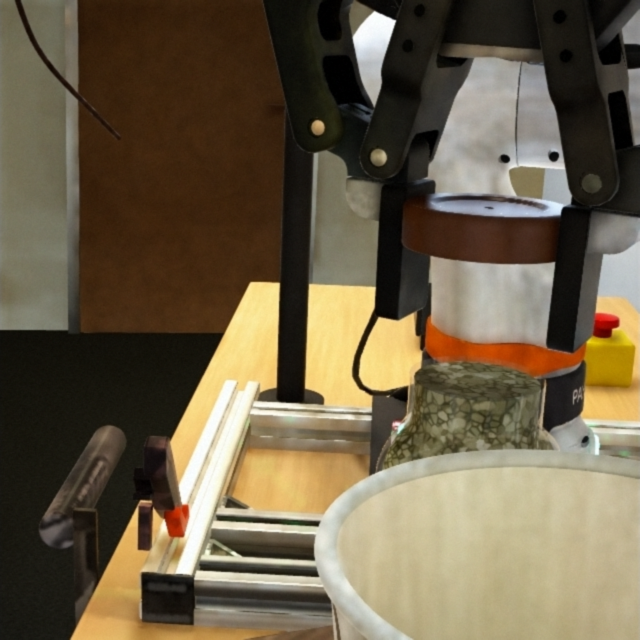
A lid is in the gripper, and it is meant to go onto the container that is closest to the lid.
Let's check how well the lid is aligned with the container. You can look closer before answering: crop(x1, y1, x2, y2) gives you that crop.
crop(310, 160, 580, 430)
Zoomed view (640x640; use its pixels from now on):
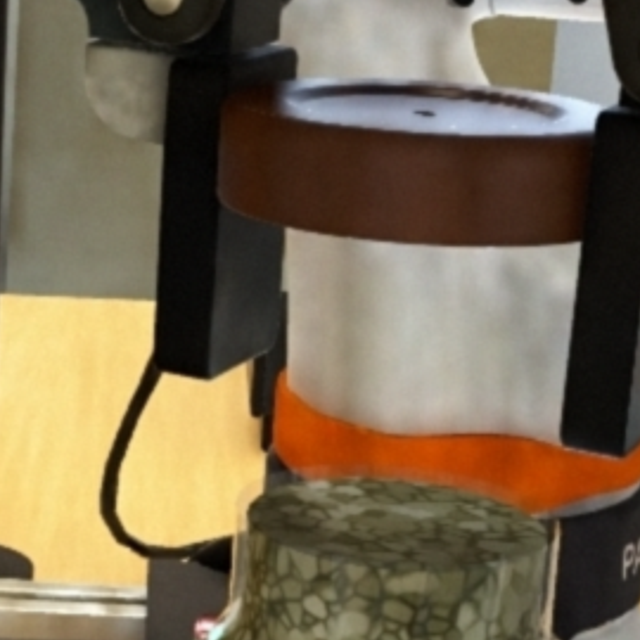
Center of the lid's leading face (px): (417, 209)
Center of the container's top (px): (396, 510)
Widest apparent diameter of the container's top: 326 px
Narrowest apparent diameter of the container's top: 95 px
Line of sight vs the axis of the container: 73°
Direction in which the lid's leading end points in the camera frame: [-0.04, 0.97, 0.24]
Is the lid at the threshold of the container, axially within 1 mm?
No
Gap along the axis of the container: 34.7 mm
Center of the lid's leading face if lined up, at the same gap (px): (421, 213)
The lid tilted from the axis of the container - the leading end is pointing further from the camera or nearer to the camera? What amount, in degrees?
Nearer, 1°
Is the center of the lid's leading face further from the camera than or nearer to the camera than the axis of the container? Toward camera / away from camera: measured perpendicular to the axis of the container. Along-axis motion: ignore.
Further
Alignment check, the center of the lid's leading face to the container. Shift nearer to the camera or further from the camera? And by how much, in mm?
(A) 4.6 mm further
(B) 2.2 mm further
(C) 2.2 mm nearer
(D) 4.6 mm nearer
C
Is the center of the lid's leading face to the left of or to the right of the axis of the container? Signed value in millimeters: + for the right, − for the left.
-0.4
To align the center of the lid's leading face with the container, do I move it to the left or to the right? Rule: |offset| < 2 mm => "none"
none
